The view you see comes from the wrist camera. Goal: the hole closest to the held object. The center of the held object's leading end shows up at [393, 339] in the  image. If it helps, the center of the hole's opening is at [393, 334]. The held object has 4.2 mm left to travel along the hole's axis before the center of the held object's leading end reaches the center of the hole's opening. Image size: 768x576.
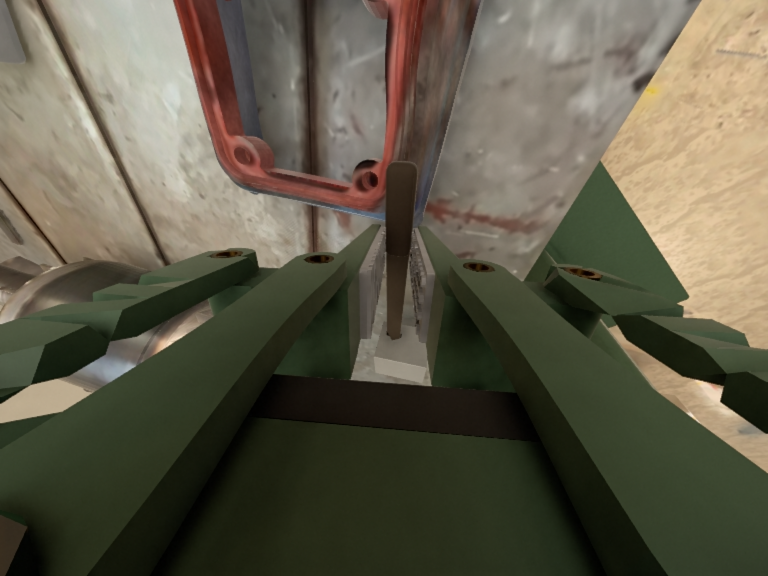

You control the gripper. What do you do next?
Tilt the held object's back end 9.4° to the near side, pivoting on its leading end. Move the held object 7 mm to the far side. Then push it straight in.

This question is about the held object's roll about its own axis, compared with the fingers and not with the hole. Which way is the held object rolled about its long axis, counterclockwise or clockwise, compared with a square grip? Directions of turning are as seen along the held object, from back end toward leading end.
clockwise
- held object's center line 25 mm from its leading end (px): [394, 317]
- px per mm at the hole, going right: 1.2
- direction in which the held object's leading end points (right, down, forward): [-0.01, 0.78, 0.63]
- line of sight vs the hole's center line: 30.1°
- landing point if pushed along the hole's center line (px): [392, 342]
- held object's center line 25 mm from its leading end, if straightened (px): [393, 321]
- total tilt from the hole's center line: 9.5°
